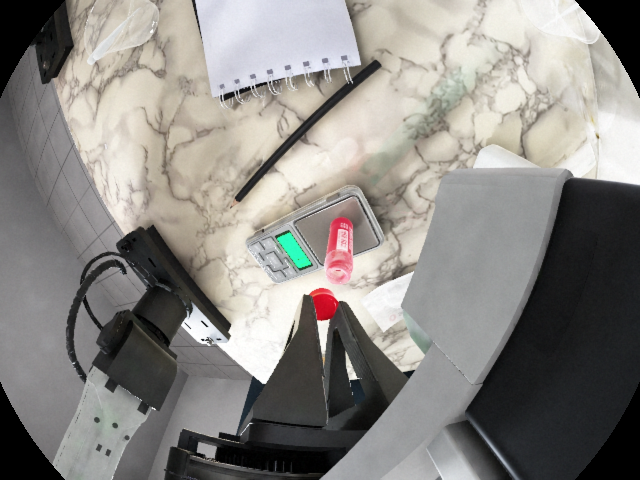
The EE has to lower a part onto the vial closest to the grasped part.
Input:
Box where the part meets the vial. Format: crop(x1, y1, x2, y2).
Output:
crop(270, 230, 370, 330)
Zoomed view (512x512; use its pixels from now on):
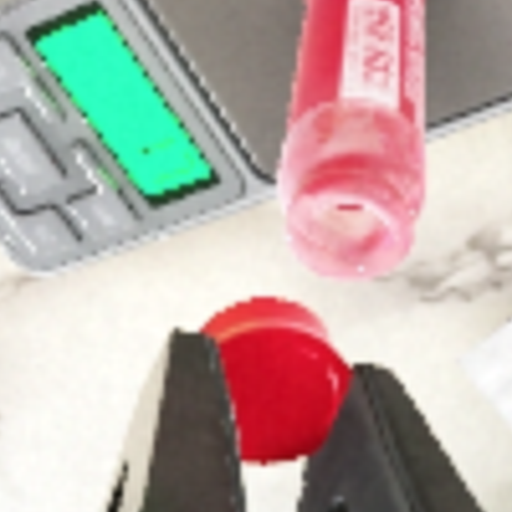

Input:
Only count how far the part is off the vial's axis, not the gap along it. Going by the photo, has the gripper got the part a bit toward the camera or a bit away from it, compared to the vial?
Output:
A bit away from the camera, 5.1 mm.

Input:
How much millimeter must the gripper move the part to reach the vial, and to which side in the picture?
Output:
8.5 mm to the right

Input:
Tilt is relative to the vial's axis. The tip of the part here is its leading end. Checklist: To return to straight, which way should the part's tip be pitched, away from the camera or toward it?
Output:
The tip should be pitched 14° toward the camera.

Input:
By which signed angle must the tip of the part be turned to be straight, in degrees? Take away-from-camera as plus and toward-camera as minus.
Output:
-14°
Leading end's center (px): x=261, y=355
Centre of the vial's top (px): x=348, y=237
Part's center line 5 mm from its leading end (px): x=266, y=380
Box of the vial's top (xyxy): [283, 186, 414, 284]
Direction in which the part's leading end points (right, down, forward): [-0.09, -0.34, 0.94]
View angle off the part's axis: 35°
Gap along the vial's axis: 16.0 mm
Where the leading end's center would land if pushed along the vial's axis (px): x=275, y=260
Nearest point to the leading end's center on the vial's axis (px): x=340, y=332
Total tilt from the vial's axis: 17°
